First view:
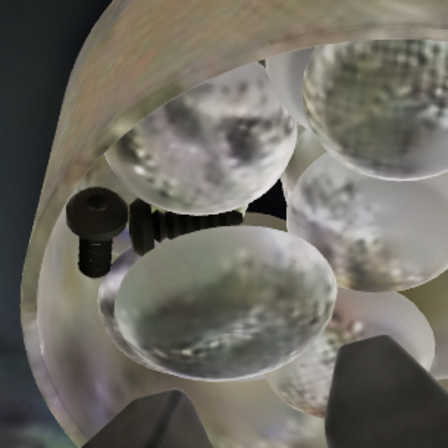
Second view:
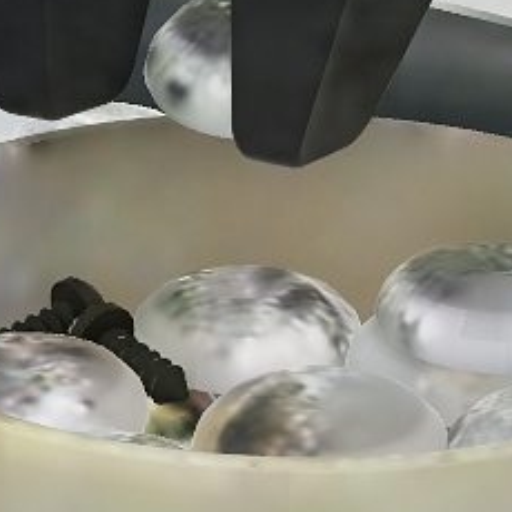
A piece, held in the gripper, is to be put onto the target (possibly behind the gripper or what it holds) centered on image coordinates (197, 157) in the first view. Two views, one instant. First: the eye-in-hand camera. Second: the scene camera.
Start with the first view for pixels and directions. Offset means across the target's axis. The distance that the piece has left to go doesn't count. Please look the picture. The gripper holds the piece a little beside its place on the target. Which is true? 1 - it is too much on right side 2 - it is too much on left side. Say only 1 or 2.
1
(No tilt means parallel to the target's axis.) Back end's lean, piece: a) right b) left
a
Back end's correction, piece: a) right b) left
b
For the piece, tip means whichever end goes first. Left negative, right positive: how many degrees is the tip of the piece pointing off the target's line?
-7°
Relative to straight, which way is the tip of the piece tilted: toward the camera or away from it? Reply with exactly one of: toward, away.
toward
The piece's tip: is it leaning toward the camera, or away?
toward
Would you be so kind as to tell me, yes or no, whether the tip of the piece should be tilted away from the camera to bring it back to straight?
Yes
